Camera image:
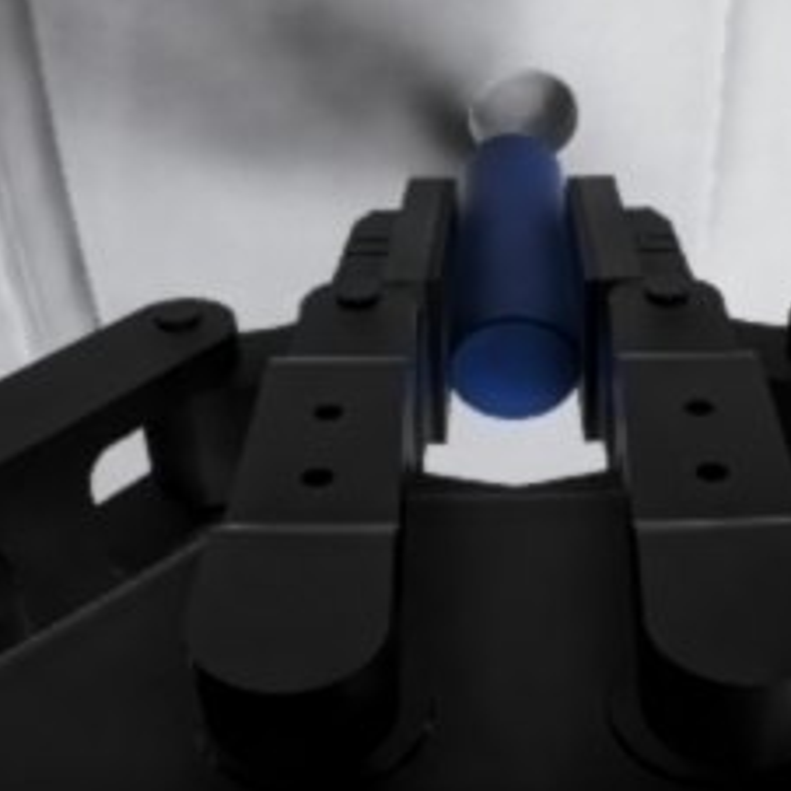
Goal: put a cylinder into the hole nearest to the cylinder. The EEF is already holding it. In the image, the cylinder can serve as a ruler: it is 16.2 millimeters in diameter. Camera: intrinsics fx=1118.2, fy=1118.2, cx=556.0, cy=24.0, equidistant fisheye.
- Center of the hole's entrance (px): (524, 118)
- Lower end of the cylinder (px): (511, 178)
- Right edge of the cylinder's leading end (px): (562, 171)
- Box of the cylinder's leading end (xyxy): [460, 132, 562, 222]
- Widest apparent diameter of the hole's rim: 108 px
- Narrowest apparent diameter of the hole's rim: 93 px
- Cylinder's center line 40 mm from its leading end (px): (513, 328)
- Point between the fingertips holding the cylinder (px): (512, 259)
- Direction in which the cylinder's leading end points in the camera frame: [-0.04, -0.35, 0.93]
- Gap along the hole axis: 6 mm
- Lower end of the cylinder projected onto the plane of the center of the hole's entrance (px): (508, 157)

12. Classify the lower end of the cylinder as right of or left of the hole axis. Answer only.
Left

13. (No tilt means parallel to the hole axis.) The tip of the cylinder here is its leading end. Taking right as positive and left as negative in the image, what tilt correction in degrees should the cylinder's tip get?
-3.7°

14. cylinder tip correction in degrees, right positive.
-3.7

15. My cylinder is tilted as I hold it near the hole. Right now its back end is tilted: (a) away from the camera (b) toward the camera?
b

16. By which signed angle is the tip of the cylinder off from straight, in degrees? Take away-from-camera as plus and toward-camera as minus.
+4.9°

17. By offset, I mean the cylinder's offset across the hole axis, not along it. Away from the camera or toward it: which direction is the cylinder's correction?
Toward the camera.

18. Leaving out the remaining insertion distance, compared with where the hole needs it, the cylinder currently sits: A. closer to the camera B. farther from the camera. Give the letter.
B
